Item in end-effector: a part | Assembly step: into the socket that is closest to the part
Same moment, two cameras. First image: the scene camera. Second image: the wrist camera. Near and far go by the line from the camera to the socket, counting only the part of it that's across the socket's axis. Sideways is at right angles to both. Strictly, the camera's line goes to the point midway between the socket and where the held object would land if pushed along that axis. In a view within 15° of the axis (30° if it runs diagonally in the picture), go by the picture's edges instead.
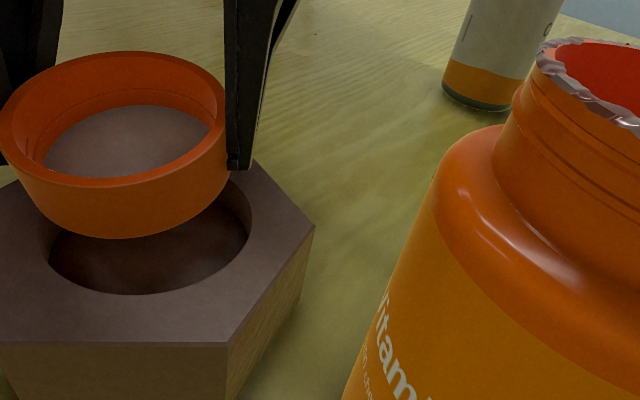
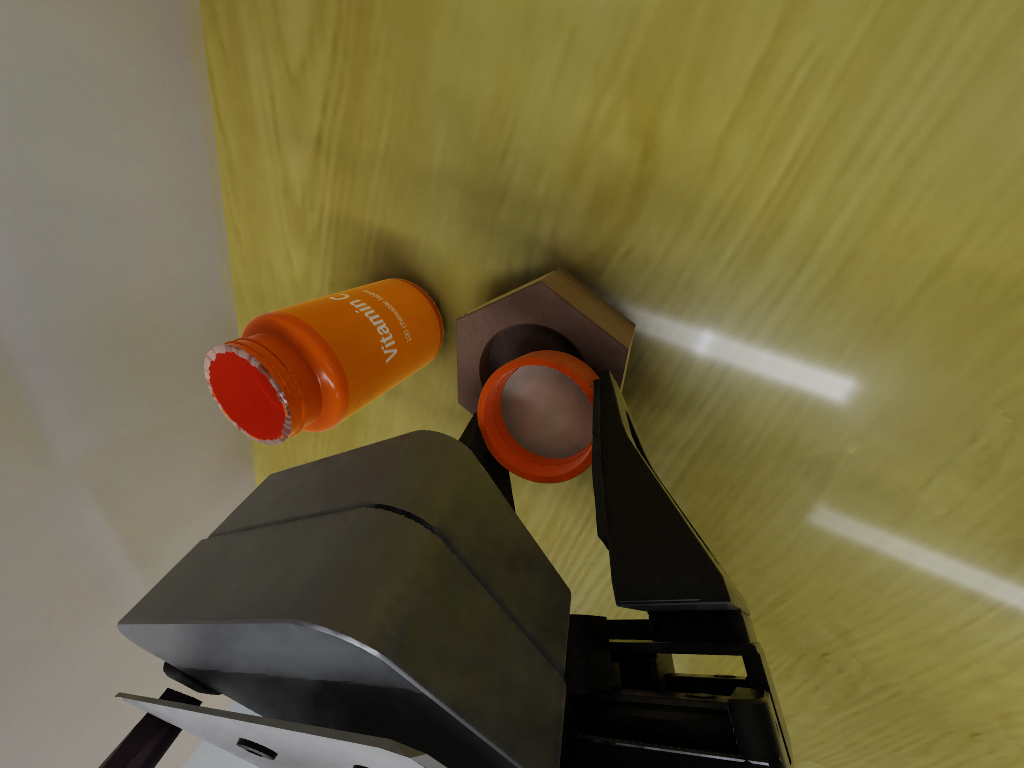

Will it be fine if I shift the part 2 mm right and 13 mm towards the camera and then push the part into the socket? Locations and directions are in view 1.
No. Swing the part's back end 7° right and 9° away from the camera, pivoting on its leading end. Then make that move, and push it straight in.
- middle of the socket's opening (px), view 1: (152, 215)
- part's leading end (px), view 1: (137, 164)
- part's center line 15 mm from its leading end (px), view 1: (123, 120)
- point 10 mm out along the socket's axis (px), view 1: (149, 184)
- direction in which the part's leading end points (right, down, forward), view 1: [-0.11, 0.64, 0.76]
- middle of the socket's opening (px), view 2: (531, 380)
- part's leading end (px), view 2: (550, 408)
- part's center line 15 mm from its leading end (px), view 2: (539, 419)
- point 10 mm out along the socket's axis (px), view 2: (524, 390)
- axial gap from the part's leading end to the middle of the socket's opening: 7 mm
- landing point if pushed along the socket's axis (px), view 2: (554, 400)
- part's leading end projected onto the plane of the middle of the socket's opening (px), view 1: (139, 184)
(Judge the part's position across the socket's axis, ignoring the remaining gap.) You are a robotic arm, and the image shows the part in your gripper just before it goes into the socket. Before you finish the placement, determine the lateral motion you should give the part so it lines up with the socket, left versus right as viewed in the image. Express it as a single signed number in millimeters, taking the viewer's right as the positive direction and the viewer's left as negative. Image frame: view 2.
-13 mm
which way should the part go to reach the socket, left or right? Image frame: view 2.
left
